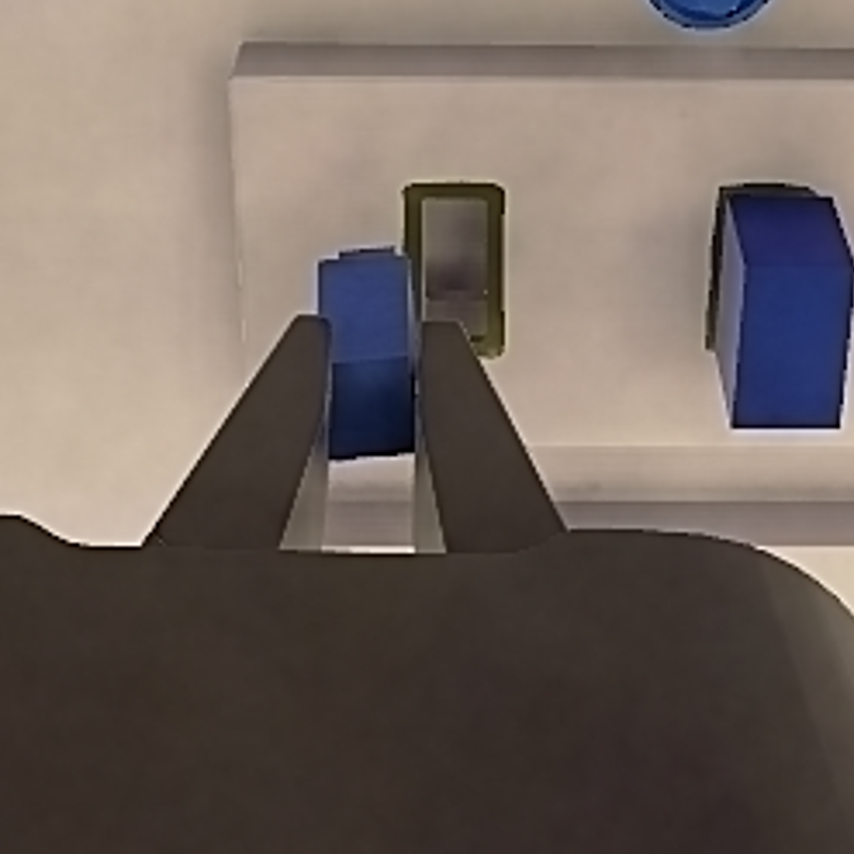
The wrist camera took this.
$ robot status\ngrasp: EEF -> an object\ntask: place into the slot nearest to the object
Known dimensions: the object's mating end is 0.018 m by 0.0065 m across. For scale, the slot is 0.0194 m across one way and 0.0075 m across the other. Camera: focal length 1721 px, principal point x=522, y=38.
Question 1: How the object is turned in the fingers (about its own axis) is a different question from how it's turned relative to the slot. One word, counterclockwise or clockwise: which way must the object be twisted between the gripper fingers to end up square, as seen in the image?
clockwise

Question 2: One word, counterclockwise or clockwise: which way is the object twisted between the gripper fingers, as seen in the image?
counterclockwise

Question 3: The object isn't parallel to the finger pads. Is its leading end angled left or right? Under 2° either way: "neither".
neither

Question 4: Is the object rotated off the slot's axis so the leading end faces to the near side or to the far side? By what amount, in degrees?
far side, 17.4°

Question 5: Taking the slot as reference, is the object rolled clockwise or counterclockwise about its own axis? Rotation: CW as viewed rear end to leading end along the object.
counterclockwise

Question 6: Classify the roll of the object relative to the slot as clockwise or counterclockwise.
counterclockwise

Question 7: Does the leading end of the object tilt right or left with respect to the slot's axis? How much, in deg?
left, 0.8°

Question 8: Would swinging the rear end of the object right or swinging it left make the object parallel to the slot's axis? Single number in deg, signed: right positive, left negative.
-0.8

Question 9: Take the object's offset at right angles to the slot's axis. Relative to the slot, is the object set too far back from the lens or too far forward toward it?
Too far back from the lens, 2.3 mm.

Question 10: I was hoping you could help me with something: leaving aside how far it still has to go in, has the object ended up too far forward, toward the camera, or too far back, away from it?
back

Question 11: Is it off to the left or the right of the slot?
left

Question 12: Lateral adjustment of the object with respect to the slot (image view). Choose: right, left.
Right

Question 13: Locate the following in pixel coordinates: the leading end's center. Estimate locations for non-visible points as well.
x=375, y=326

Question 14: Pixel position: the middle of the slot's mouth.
x=454, y=271

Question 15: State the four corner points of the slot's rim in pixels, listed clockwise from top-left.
x=421, y=197, x=487, y=198, x=486, y=341, x=422, y=341

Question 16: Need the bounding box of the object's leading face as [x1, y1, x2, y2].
[338, 245, 412, 407]

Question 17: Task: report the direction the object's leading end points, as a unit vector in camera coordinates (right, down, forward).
[-0.06, -0.13, 0.99]

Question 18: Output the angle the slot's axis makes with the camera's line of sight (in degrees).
32.4°

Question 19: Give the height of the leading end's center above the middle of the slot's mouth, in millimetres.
8.8 mm

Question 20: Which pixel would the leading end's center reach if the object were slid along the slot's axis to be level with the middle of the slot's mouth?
x=380, y=283

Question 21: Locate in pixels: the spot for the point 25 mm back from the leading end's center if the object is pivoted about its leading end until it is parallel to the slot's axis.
x=360, y=471

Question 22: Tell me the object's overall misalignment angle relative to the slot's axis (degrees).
17.4°
